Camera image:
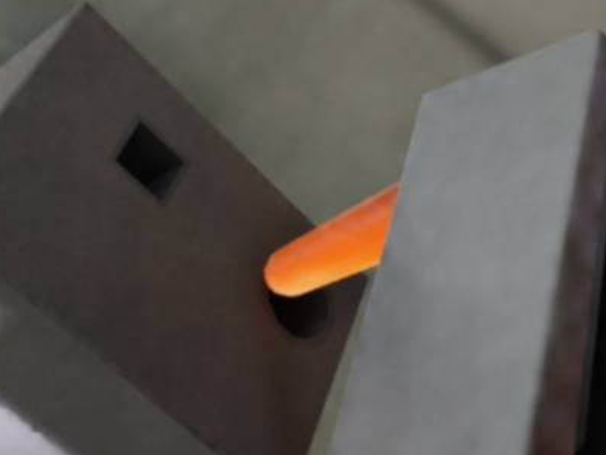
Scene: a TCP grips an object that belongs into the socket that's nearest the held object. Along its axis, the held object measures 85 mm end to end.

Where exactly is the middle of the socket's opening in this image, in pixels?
(298, 299)
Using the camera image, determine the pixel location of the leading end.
(277, 277)
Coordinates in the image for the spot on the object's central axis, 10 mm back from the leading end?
(328, 253)
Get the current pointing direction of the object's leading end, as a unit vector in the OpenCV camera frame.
[-0.73, 0.35, 0.59]
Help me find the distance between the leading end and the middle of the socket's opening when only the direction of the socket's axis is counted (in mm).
2
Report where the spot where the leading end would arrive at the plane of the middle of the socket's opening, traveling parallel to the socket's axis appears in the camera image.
(268, 281)
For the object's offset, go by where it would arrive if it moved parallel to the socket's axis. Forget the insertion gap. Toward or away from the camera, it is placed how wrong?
Too much toward the camera
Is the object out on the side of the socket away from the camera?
No
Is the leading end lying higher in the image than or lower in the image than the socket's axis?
Higher
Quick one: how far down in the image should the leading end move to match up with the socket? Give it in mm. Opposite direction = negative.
4
